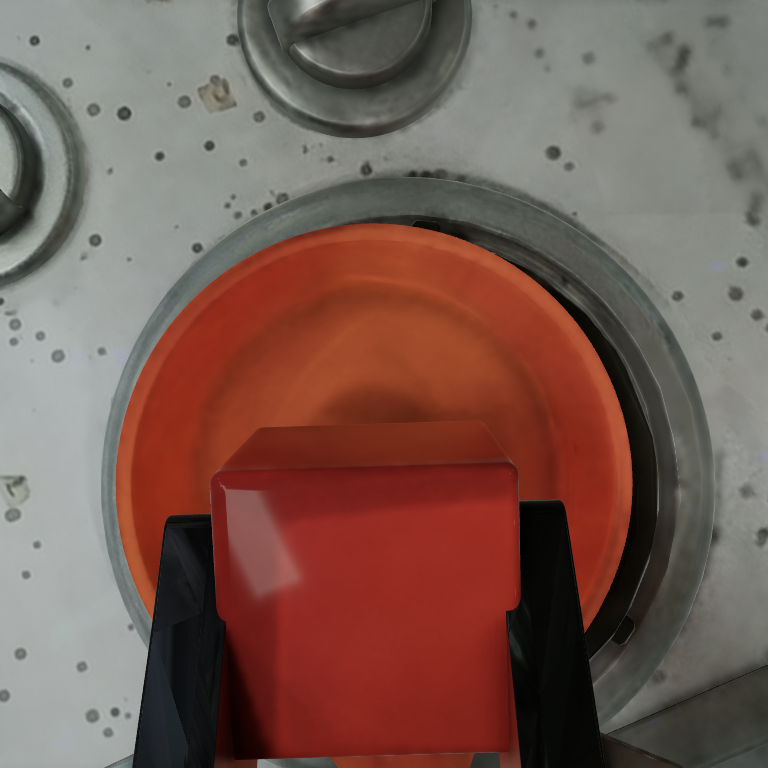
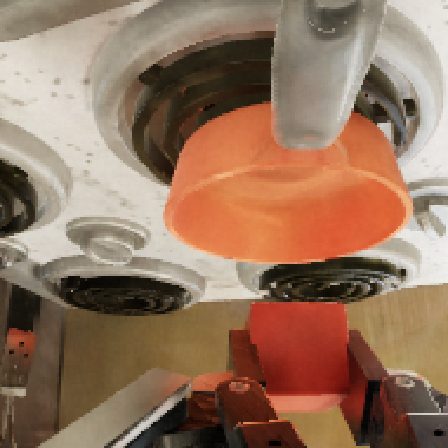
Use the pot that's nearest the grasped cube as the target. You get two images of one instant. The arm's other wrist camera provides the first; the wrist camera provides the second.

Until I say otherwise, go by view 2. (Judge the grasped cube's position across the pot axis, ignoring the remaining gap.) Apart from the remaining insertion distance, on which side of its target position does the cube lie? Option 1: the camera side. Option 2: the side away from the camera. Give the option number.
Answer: 1
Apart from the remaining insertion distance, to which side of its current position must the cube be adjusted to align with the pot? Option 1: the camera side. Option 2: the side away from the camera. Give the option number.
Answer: 2
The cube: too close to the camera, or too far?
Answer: Too close
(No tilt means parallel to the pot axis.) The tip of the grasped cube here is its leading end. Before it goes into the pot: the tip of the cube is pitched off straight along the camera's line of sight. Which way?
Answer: Away from the lens
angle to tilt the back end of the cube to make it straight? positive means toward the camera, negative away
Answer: -7.6°
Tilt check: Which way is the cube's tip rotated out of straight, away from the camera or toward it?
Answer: The tip is rotated 7.6° away from the camera.
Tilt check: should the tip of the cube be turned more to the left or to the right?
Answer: right
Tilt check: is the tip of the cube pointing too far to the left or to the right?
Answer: left
